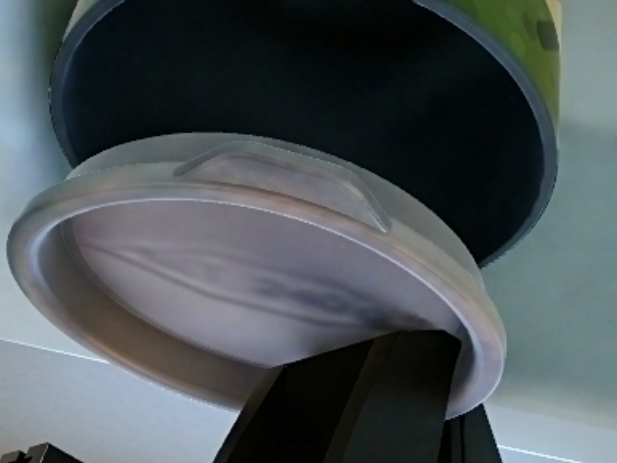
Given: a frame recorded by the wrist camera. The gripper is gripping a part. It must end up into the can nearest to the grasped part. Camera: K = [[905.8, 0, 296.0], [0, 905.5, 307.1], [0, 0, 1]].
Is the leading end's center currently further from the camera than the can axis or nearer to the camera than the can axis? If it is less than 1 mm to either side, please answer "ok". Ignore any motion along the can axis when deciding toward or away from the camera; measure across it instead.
Further
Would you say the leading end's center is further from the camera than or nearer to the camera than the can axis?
Further
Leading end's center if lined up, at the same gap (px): [286, 217]
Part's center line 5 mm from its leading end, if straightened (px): [263, 303]
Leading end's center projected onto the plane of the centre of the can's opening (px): [279, 224]
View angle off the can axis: 51°
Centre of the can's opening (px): [297, 167]
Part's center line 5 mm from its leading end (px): [260, 304]
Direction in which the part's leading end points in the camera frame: [0.22, -0.87, 0.44]
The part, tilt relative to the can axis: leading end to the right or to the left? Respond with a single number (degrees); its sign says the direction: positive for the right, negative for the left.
3
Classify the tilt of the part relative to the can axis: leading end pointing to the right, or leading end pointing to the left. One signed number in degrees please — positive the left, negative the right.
-3
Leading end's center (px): [269, 272]
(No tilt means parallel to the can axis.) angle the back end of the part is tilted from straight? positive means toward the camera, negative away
-4°
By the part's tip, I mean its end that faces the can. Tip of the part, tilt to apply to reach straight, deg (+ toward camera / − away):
-4°
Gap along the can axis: 7.9 mm
